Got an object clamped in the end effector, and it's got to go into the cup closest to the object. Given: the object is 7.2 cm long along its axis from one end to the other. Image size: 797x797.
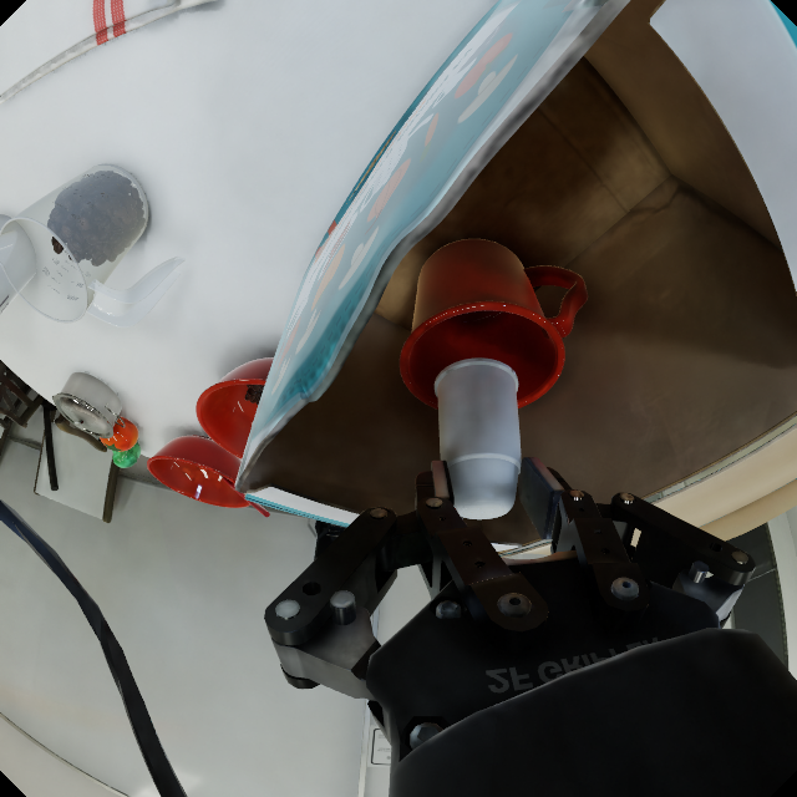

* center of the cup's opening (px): [483, 370]
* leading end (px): [476, 383]
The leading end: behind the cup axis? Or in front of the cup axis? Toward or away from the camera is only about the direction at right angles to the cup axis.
behind
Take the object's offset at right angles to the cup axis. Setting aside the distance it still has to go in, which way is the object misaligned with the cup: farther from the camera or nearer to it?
Farther
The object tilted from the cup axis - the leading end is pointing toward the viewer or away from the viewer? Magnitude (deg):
1 degree toward
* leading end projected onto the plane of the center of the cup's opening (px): [475, 377]
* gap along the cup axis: 4 mm
